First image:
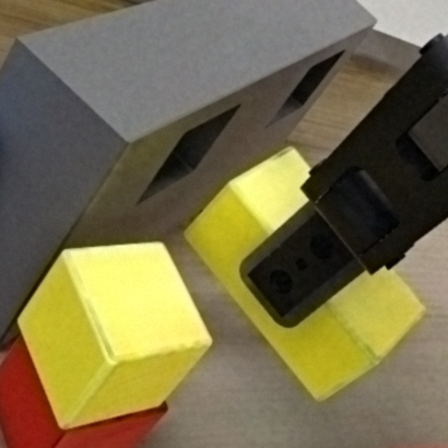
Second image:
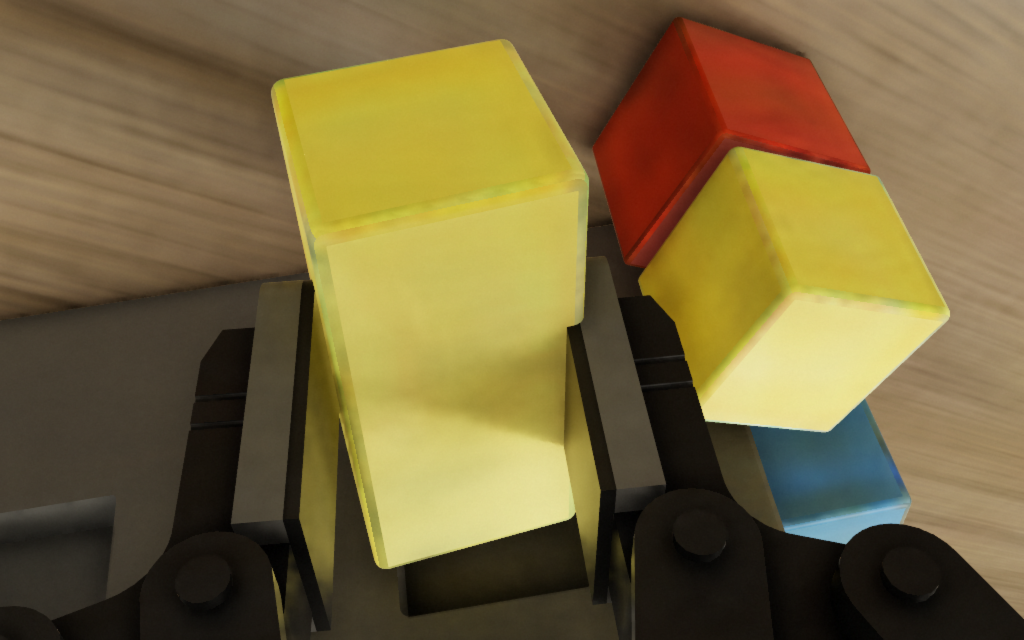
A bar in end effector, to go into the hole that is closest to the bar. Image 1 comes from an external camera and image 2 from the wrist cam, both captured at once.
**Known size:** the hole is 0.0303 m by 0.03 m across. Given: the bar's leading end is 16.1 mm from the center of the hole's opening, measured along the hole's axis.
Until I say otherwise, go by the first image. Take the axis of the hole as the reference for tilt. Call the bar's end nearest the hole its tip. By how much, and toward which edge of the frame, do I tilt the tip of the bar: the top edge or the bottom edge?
7° toward the bottom edge

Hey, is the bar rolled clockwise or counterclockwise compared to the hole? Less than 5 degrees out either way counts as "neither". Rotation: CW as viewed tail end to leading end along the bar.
Counterclockwise

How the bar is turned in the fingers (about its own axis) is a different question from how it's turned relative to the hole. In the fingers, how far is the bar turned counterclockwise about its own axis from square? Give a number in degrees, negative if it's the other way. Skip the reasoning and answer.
+12

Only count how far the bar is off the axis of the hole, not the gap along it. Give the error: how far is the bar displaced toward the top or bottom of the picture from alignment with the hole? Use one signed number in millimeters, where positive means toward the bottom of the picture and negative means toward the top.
-2.1 mm

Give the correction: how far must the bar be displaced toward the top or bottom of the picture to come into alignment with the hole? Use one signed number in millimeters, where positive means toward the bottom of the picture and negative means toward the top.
+2.1 mm

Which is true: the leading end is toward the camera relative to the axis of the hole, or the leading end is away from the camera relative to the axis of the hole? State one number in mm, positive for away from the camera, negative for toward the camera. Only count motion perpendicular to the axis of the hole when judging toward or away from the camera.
+2.7

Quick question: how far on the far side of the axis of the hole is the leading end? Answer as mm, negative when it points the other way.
+2.7

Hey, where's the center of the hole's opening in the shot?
(189, 153)

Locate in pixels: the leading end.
(237, 188)

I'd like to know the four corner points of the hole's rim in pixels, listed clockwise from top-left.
(184, 132), (242, 102), (193, 171), (133, 207)

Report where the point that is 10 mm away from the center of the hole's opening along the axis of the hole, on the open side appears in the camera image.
(215, 178)

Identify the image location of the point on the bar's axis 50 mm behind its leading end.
(349, 325)

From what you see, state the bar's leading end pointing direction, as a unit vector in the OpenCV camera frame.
[-0.64, -0.77, 0.04]

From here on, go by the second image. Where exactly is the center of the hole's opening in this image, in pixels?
(486, 514)

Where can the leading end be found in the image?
(454, 468)

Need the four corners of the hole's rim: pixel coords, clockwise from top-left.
(387, 450), (563, 421), (597, 585), (400, 618)

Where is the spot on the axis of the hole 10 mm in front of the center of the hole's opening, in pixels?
(480, 483)

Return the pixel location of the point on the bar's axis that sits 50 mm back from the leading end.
(428, 206)

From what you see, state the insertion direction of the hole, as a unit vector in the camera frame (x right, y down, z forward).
[0.07, 0.61, 0.79]

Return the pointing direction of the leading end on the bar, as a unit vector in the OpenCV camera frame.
[0.02, 0.70, 0.71]

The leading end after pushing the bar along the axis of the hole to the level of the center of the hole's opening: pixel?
(465, 518)

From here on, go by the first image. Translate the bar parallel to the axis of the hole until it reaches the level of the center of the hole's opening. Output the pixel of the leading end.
(196, 149)

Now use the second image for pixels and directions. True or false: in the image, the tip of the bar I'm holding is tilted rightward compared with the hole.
False
